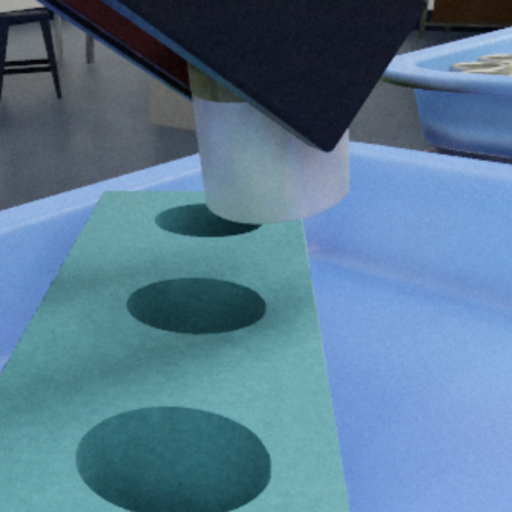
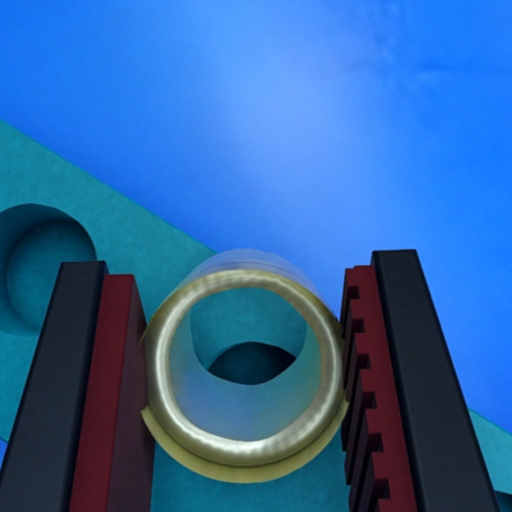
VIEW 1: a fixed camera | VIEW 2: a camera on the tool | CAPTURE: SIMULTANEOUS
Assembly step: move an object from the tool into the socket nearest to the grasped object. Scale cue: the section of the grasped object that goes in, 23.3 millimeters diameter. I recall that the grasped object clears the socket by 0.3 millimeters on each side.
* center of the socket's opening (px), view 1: (195, 303)
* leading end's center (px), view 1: (276, 192)
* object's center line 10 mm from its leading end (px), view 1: (271, 136)
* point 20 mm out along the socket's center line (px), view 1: (199, 192)
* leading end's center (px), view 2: (247, 326)
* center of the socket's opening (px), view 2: (253, 411)
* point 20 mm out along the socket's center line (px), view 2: (245, 426)
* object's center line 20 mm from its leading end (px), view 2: (245, 356)
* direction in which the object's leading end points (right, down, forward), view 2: [-0.01, -0.09, 1.00]
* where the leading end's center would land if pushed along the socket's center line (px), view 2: (254, 327)
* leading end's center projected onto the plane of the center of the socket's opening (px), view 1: (269, 289)

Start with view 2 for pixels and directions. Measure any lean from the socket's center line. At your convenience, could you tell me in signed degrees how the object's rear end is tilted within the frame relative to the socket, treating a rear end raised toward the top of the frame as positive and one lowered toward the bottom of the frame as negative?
-11°

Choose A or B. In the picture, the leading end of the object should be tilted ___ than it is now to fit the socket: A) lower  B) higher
A

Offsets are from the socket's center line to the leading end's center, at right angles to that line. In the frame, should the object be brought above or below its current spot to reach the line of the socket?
Below

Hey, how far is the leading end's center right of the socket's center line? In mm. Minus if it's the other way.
0

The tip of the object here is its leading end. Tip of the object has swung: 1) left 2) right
1

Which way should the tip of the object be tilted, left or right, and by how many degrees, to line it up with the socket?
Right, 3 degrees

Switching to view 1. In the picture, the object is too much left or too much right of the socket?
Too much right
